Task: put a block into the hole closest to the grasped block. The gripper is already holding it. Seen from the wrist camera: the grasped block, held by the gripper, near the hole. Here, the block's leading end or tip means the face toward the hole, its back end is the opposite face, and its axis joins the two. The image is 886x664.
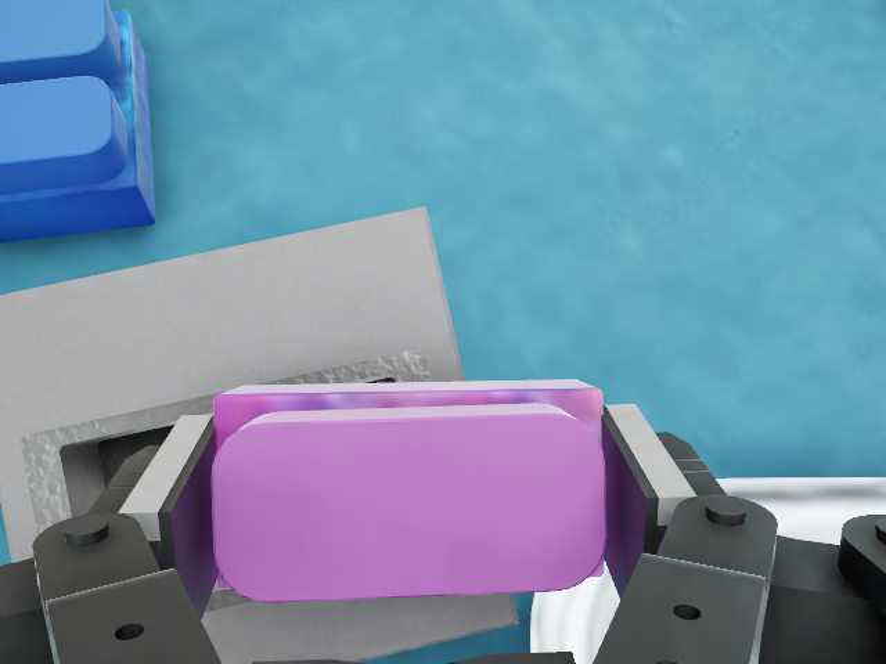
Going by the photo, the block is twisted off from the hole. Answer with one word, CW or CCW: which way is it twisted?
CW
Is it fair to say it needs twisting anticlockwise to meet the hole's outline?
Yes
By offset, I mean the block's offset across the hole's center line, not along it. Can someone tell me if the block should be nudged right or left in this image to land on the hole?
It should be nudged left.
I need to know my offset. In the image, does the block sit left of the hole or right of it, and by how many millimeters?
Right of it, 31 mm
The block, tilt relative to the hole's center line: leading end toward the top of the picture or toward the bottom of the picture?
Up
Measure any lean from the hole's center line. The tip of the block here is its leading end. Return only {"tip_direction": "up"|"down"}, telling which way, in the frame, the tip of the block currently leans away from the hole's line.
{"tip_direction": "up"}
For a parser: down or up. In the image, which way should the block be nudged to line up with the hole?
down
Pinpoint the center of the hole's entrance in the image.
(245, 494)
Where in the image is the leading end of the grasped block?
(412, 466)
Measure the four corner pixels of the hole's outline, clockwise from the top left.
(58, 446), (393, 372), (430, 541), (91, 620)
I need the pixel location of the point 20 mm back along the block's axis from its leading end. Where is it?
(414, 487)
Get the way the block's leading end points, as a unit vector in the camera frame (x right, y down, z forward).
[-0.05, -0.02, 1.00]
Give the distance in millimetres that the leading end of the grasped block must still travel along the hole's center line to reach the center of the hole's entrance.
Hard to tell from nearly end-on: about 0 to 11 mm. A look from the side would help.
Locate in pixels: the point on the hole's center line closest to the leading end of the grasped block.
(238, 498)
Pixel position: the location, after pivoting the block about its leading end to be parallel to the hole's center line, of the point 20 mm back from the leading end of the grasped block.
(414, 475)
